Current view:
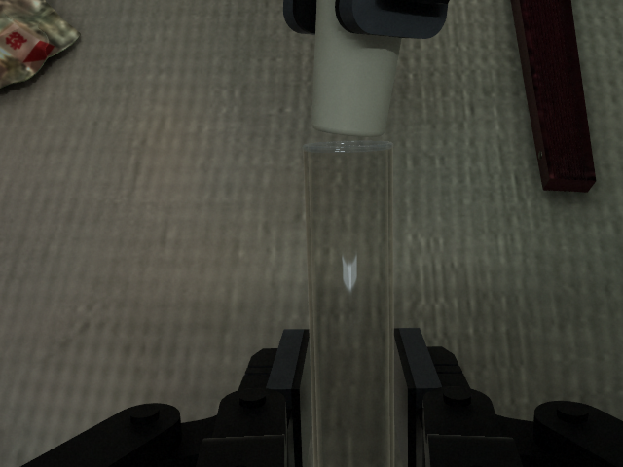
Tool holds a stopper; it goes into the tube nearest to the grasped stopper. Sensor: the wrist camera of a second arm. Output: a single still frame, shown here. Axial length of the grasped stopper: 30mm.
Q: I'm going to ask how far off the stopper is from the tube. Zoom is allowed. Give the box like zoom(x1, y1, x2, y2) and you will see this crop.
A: zoom(270, 40, 430, 200)
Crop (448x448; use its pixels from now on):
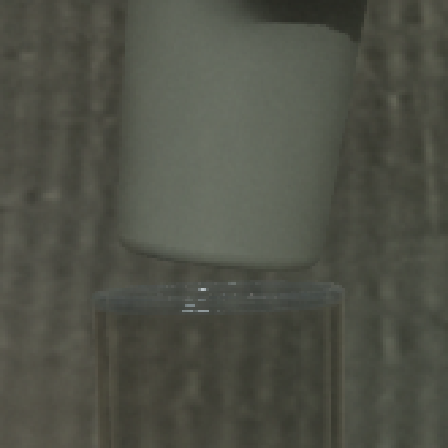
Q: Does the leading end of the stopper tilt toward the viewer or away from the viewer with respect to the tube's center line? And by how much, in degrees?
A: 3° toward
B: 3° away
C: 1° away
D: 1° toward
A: B
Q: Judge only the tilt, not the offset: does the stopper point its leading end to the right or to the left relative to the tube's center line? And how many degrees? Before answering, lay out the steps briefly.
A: Leading end at [217, 258]
10 mm back along its center line: [231, 130]
If it were straight, that would be at [215, 130]
The difference has a component of 16.4 px to the right
At about 12.79 px/mm, that's 16.4 / 12.79 = 1.3 mm
Its tail end leans asin(1.3 / 10) = 7° that way, so its leading end points to the left
=> Left, 7°
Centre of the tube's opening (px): [217, 289]
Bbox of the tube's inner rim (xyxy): [107, 281, 326, 297]
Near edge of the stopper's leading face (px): [217, 269]
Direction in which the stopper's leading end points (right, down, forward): [-0.10, 0.96, 0.25]
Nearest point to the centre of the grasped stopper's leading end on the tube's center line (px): [216, 258]
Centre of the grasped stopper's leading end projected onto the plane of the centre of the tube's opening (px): [218, 289]
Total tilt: 8°
